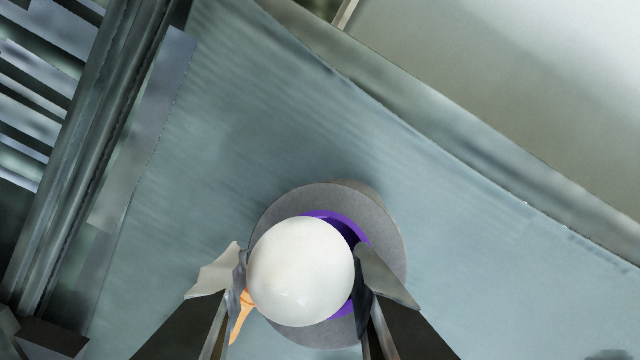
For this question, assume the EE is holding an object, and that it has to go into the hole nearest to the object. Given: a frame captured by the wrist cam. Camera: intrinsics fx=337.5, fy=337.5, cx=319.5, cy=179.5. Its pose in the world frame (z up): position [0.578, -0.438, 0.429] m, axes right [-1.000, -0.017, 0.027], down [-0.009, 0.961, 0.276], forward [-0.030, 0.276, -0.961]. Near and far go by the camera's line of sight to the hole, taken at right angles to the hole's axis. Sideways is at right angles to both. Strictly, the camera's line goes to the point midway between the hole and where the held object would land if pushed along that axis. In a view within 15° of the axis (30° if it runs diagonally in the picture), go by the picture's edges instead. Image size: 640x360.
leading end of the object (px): (305, 267)
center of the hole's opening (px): (321, 263)
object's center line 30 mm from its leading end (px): (276, 284)
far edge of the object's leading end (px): (261, 285)
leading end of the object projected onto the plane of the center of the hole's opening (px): (316, 262)
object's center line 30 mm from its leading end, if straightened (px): (275, 279)

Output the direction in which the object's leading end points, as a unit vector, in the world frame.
[-0.27, 0.34, -0.90]

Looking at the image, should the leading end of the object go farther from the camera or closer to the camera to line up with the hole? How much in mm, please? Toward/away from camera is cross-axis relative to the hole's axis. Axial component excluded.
closer, 2.1 mm

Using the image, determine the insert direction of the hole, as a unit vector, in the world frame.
[-0.28, 0.39, -0.88]

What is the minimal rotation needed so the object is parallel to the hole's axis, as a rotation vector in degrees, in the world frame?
[3, 1, -1]

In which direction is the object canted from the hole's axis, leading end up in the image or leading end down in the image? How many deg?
up, 3°

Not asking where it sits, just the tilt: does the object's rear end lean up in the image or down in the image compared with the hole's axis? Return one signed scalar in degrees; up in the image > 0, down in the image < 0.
-3

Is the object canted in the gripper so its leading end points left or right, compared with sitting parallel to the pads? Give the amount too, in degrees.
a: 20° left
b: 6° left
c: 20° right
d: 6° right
c
